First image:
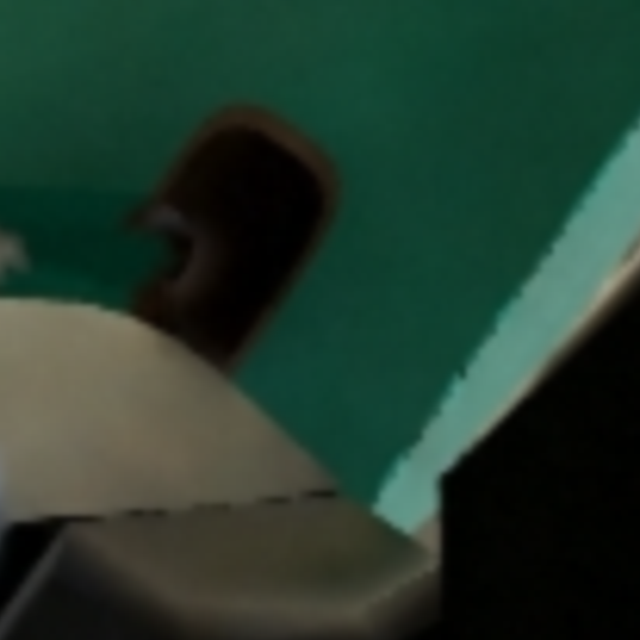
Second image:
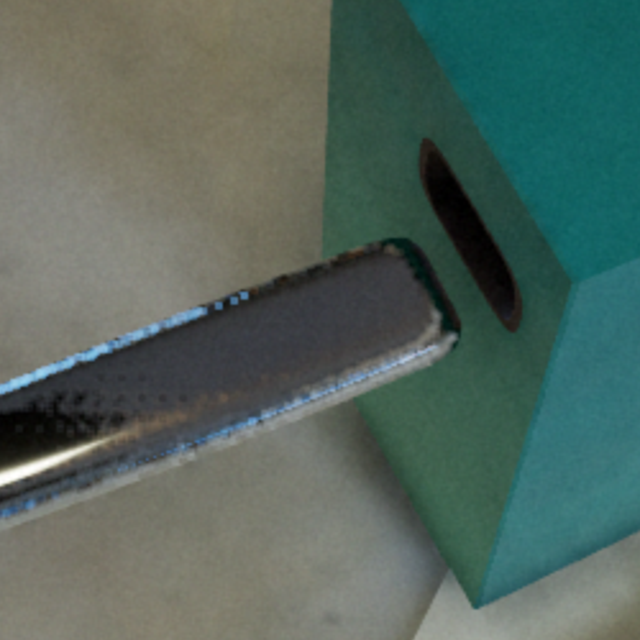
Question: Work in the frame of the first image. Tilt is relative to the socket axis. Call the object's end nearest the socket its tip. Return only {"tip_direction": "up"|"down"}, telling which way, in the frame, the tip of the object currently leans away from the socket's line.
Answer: {"tip_direction": "down"}
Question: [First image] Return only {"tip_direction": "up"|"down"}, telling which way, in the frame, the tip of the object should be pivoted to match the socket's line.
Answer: {"tip_direction": "up"}
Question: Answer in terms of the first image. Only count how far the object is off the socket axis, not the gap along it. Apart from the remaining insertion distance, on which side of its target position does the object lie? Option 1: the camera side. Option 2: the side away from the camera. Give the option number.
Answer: 2
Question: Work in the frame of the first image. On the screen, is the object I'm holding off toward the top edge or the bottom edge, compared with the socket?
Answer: bottom
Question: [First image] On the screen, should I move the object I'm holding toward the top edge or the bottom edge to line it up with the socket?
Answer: top
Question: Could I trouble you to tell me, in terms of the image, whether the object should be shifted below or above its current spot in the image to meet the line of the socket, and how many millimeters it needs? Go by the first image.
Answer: Above, 1 mm
